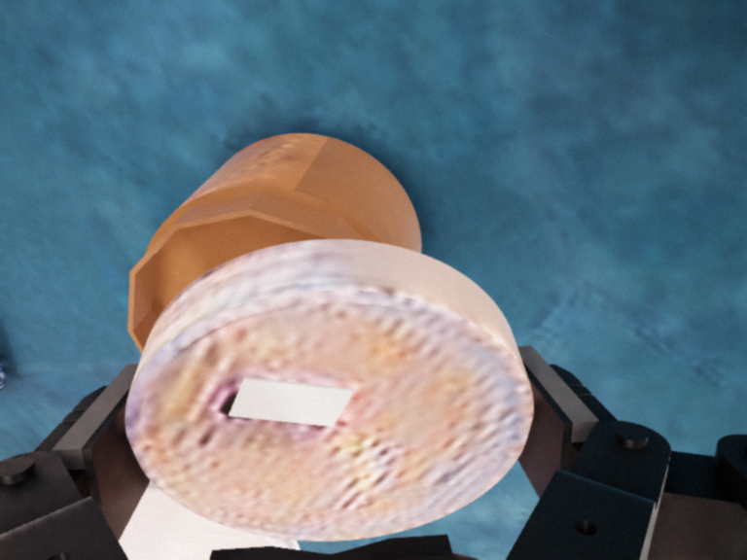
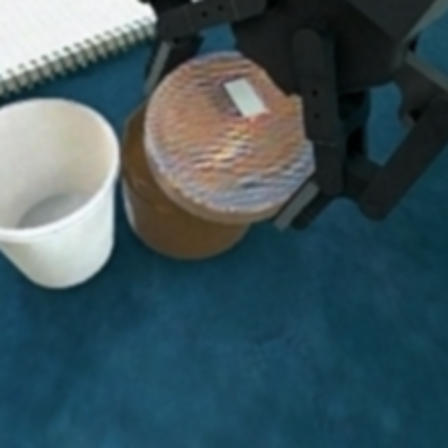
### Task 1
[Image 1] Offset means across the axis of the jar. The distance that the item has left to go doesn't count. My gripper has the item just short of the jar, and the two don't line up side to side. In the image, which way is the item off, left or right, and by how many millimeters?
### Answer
Right, 20.3 mm
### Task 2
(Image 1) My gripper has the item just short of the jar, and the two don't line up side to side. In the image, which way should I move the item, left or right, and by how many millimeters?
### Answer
Left, 20.3 mm
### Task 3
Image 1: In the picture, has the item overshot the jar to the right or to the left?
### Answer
It has overshot to the right.
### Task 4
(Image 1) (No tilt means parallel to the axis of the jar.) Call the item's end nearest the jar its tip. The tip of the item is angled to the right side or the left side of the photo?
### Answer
It is angled to the left side.
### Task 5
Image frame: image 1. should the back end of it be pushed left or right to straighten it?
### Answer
left
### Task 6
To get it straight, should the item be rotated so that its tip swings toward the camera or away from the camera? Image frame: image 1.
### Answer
Away from the camera
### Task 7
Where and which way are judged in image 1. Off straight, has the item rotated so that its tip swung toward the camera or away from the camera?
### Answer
Toward the camera
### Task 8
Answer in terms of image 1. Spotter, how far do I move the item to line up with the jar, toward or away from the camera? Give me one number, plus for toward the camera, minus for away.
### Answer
-10.2 mm
